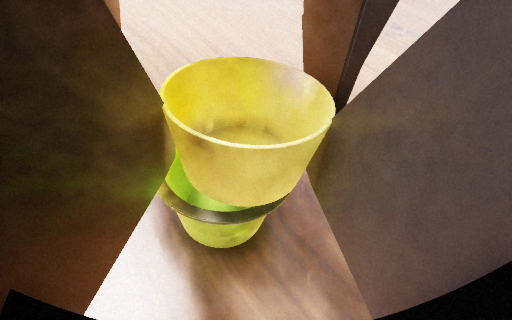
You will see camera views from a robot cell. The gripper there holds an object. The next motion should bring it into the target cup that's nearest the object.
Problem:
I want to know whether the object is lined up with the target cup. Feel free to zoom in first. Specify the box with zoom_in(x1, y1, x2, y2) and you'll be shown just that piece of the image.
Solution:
zoom_in(120, 30, 390, 300)
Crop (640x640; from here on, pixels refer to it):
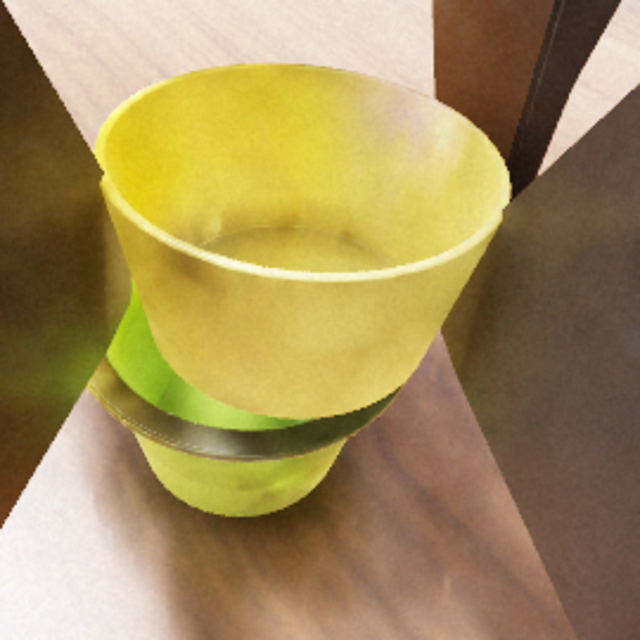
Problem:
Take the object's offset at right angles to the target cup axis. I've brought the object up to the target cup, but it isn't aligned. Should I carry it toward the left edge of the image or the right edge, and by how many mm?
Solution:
The left edge, 6.8 mm
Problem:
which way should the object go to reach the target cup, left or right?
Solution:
left
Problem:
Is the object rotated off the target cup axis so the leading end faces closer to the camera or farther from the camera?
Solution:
closer
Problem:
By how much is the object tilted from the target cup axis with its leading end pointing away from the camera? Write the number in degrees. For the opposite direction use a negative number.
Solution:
-4
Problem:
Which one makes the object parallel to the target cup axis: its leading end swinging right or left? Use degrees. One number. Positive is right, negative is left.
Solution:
-1
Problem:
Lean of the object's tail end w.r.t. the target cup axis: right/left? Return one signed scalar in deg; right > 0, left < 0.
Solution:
-1
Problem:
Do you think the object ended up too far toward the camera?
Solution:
Yes
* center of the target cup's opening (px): (249, 305)
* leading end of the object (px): (291, 309)
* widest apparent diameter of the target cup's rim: 294 px
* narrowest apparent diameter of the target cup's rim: 212 px
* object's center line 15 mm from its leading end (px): (299, 231)
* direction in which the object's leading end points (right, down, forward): [-0.10, 0.73, 0.67]
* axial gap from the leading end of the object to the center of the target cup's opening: 5.0 mm
